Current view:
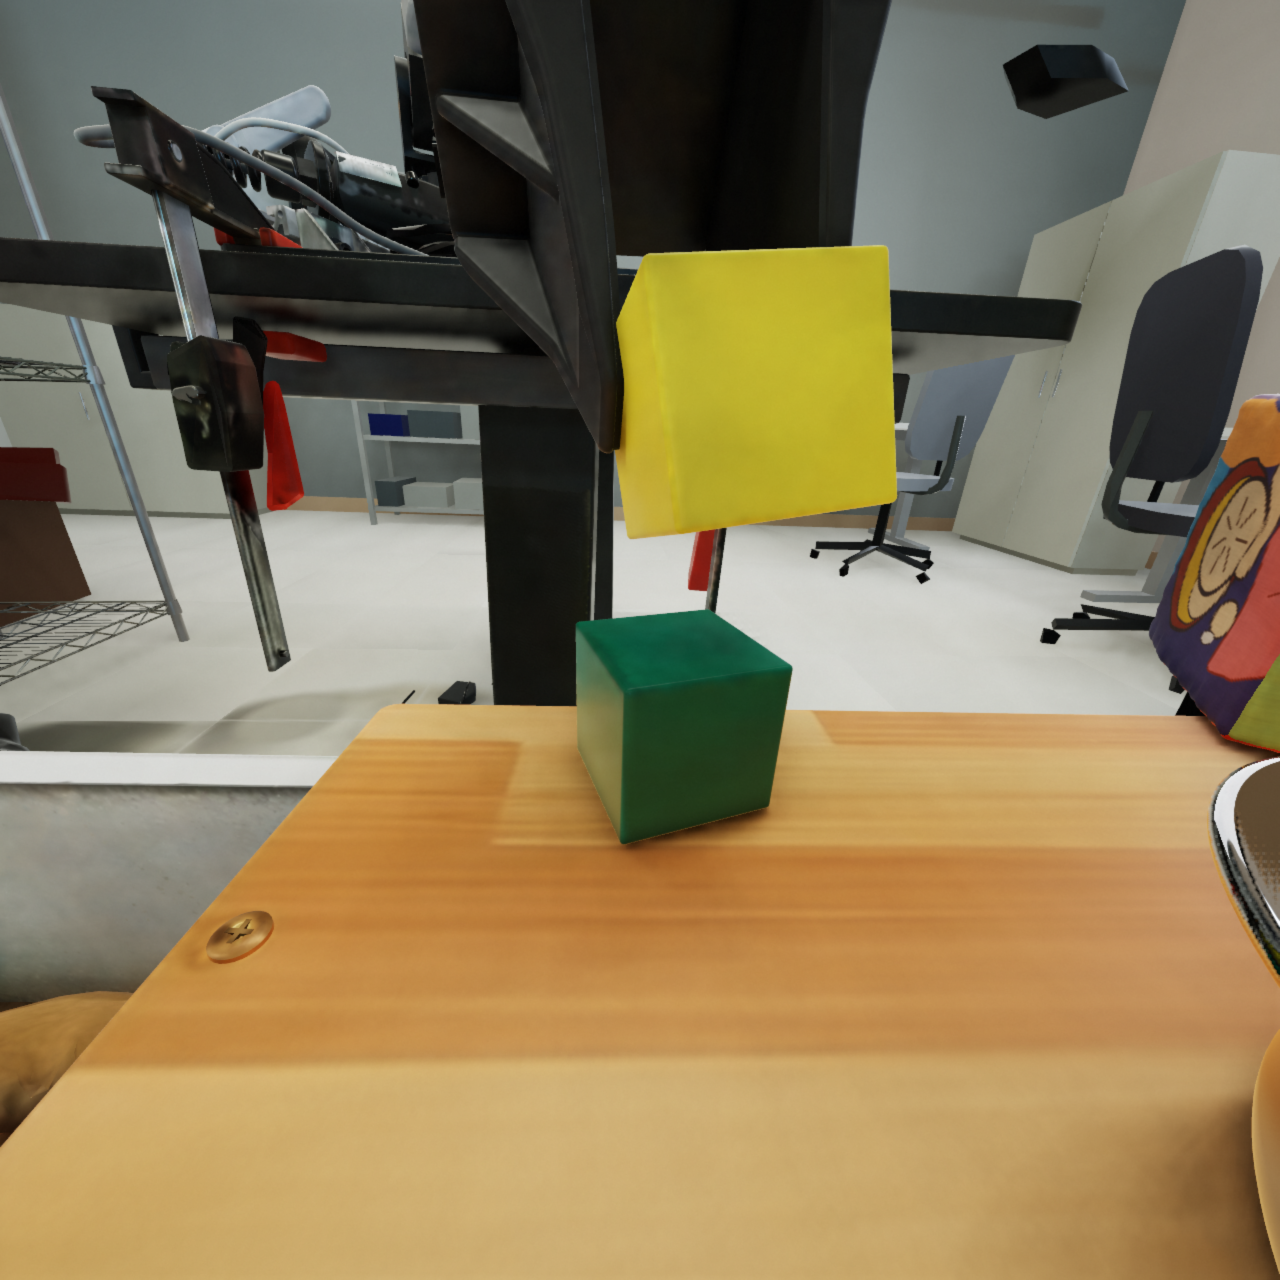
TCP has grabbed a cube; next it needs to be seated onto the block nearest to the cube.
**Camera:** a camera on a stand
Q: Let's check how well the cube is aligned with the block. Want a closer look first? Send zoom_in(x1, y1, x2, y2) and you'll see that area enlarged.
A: zoom_in(550, 220, 1180, 850)
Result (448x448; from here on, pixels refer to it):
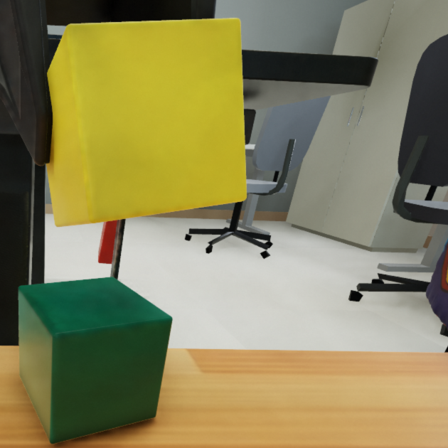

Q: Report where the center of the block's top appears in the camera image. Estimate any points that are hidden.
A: x=89, y=299

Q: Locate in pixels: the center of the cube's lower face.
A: x=137, y=216

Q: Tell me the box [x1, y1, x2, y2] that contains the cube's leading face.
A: [54, 200, 249, 227]

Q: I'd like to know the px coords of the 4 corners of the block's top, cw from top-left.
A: x=17, y=284, x=114, y=275, x=175, y=317, x=52, y=334

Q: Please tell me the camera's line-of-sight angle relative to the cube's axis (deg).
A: 89

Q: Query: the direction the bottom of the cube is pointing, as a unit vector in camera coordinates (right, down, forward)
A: [0.14, 0.97, 0.20]

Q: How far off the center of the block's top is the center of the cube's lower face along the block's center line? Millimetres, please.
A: 21.7 mm

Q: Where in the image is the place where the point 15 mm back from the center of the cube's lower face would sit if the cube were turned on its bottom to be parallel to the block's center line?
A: x=146, y=137

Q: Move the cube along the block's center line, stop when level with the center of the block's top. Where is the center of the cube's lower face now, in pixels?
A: x=125, y=310

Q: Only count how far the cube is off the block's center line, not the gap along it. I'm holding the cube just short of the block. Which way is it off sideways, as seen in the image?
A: Right.

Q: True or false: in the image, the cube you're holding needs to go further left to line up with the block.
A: True

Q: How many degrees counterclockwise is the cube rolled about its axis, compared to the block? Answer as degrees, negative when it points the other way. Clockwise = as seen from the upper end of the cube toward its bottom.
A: -7

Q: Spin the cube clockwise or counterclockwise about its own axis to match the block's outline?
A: Counterclockwise

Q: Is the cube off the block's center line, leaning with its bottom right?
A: Yes

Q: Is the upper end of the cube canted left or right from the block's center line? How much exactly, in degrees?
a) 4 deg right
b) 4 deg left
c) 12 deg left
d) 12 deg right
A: c

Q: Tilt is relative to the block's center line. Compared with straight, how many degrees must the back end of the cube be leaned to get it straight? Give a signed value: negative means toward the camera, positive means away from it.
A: -9°

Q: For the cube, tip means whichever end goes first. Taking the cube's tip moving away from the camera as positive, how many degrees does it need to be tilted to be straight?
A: 9°

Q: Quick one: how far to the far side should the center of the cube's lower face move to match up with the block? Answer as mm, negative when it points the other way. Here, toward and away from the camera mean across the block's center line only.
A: 4.7

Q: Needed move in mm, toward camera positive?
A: -4.7 mm

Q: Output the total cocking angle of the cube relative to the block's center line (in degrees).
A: 15
